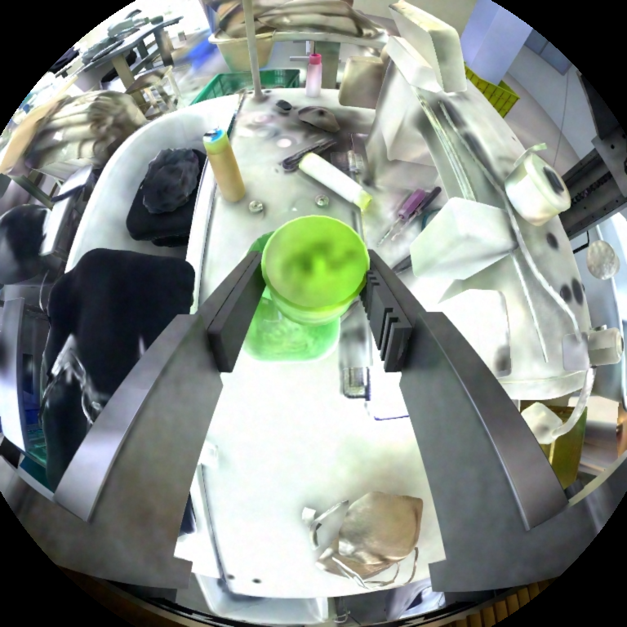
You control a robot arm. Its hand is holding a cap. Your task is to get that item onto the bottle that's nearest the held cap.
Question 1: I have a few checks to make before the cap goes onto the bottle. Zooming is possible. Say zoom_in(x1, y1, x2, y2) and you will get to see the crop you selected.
zoom_in(220, 200, 440, 420)
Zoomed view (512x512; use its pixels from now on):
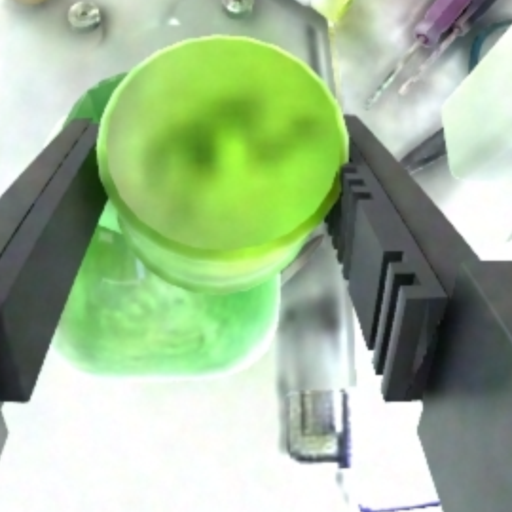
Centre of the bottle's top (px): [133, 132]
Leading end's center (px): [215, 195]
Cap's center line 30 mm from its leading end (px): [210, 132]
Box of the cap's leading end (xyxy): [116, 105, 313, 295]
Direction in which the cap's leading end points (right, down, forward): [0.02, 0.17, 0.99]
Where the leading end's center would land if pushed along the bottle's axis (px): [214, 202]

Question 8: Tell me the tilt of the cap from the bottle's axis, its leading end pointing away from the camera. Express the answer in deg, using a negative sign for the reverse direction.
1.2

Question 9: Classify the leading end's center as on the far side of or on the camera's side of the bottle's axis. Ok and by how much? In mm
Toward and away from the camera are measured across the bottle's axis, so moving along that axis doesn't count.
Camera's side, 15.9 mm

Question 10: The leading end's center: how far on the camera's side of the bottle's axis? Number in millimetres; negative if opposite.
15.9

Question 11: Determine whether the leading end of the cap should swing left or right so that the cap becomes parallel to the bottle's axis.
Left

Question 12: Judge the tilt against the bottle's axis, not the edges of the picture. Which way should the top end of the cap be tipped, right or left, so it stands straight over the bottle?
It should be tipped right.
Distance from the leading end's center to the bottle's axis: 21.7 mm
